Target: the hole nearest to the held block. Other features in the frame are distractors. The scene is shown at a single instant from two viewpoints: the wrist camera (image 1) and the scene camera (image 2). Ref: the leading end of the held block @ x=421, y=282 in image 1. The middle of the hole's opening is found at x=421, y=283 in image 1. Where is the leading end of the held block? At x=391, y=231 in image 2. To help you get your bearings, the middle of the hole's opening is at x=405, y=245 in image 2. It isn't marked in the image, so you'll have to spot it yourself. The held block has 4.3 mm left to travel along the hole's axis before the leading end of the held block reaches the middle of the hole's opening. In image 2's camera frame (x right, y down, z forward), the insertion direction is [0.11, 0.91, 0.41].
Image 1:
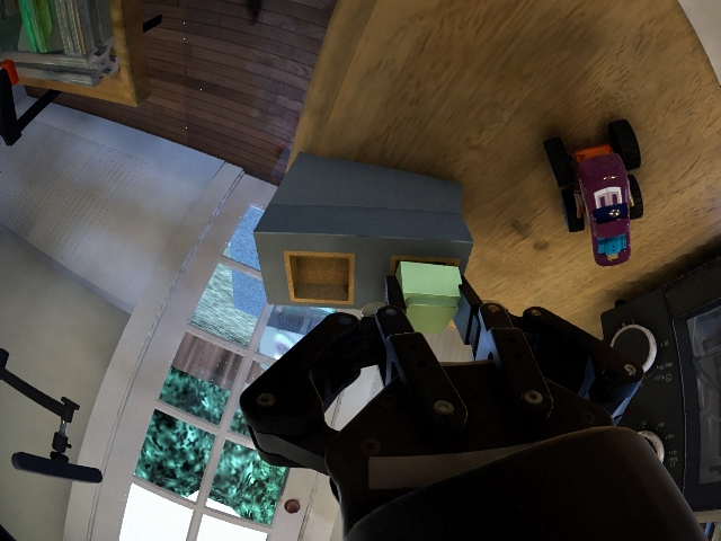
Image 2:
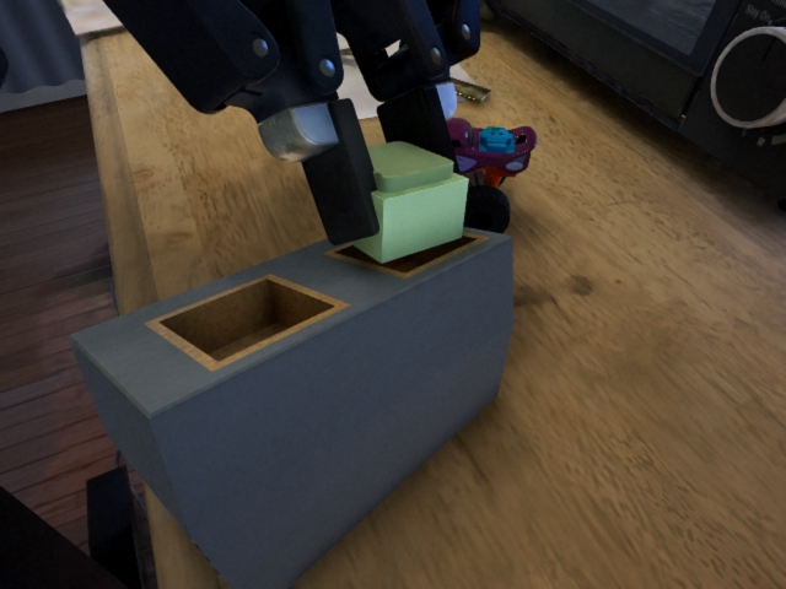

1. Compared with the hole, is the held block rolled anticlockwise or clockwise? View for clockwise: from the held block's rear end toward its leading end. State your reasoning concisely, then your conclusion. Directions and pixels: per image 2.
Across its leading end, its midline runs from x=349, y=243 to x=428, y=220
Matched to the hole, that would run from x=352, y=245 to x=425, y=219
So it's rolled about 6° clockwise
Answer: clockwise
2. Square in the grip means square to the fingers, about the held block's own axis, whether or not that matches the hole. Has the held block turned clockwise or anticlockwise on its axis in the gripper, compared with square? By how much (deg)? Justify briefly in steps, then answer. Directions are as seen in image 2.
Across its leading end, its midline runs from x=349, y=243 to x=428, y=220
Square in the fingers, that would run from x=354, y=246 to x=423, y=218
So it's rolled about 9° clockwise
Answer: 9 deg clockwise
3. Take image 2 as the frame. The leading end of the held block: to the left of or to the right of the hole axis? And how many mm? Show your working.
Leading end at x=391, y=231, hole at x=405, y=245
Gap along the axis ≈ 4.3 mm
Pushed straight in, it lands at x=392, y=244
Its miss has a component of 12.6 px to the left
Scale that way ≈ 3.16 px/mm
Offset = 12.6 / 3.16 = 4.0 mm
Answer: 4.0 mm left
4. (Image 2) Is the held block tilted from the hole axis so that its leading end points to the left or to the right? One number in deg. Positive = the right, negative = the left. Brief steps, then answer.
Leading end at x=391, y=231
20 mm back along its center line: x=394, y=169
If it were straight, that would be at x=384, y=168
The difference has a component of 9.8 px to the right
At about 3.35 px/mm, that's 9.8 / 3.35 = 2.9 mm
Its rear end leans asin(2.9 / 20) = 8° that way, so its leading end points to the left
Answer: -8
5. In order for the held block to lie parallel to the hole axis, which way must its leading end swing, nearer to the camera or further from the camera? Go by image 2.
nearer
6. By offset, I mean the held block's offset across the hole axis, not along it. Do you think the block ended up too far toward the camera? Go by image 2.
No
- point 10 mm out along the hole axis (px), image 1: x=423, y=296
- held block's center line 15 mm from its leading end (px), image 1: x=424, y=305
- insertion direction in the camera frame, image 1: [0.03, -0.63, 0.77]
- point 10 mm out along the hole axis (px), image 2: x=402, y=215
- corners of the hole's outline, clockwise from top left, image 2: x=333, y=252, x=405, y=223, x=478, y=238, x=405, y=273
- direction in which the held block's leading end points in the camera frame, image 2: [-0.05, 0.86, 0.52]
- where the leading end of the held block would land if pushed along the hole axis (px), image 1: x=420, y=277
